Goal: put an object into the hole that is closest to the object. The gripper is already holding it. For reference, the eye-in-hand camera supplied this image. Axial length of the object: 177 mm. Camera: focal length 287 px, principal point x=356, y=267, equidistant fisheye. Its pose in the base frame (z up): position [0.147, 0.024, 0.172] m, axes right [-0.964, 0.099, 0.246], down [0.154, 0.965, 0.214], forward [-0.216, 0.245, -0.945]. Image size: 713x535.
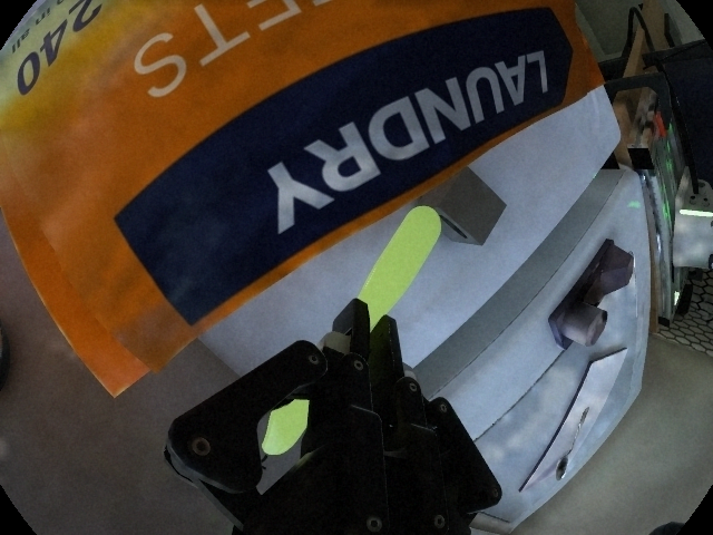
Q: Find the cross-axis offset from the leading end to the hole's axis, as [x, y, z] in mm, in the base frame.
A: [-14.7, 13.4, -5.8]
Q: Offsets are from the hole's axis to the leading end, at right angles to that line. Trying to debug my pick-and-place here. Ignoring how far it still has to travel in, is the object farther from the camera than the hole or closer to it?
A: Closer
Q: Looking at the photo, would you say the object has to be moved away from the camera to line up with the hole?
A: Yes
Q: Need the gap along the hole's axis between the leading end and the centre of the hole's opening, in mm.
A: 2
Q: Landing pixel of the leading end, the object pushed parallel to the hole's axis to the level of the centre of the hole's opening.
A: x=435, y=206
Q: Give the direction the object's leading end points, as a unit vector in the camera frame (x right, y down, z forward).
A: [0.56, -0.83, 0.02]
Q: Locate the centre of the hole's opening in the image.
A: x=453, y=226
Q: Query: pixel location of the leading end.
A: x=433, y=209
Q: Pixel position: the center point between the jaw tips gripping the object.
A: x=363, y=319
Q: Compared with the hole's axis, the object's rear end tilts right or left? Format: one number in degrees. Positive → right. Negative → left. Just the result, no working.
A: 2
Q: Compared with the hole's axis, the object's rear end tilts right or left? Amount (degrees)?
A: 2° right
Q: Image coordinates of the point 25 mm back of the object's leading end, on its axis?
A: x=409, y=247
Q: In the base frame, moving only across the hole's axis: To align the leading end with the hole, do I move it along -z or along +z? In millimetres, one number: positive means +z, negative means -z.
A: -6
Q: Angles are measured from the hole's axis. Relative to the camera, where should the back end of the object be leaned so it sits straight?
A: Away from the camera
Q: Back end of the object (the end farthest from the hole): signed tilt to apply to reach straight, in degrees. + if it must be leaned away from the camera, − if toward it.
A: 3°
